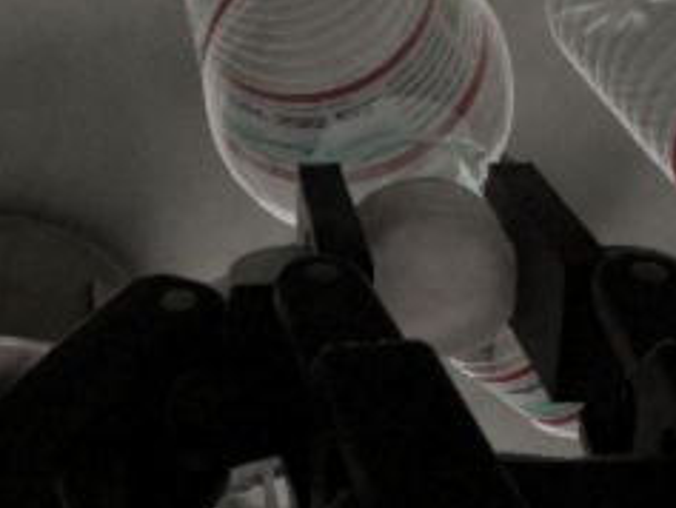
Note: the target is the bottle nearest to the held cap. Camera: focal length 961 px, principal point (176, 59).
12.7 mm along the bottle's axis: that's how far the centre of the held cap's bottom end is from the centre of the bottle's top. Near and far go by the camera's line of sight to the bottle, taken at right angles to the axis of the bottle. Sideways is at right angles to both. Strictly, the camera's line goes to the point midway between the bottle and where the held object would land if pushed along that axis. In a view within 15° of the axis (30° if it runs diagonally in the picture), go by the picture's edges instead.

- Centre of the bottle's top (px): (405, 200)
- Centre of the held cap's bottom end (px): (419, 253)
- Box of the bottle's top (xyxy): [327, 134, 484, 261]
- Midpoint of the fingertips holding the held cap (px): (409, 213)
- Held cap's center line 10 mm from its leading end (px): (432, 285)
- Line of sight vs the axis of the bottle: 43 degrees
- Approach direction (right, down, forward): [-0.08, -0.50, 0.86]
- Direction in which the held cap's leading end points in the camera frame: [0.04, -0.30, 0.95]
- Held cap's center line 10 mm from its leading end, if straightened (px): (438, 297)
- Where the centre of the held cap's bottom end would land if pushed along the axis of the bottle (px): (397, 204)
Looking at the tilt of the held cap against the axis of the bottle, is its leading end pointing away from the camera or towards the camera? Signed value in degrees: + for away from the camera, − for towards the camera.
+15
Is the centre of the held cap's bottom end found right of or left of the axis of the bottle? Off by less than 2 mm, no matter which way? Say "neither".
neither
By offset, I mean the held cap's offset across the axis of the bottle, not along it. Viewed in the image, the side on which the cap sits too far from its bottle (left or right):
Left
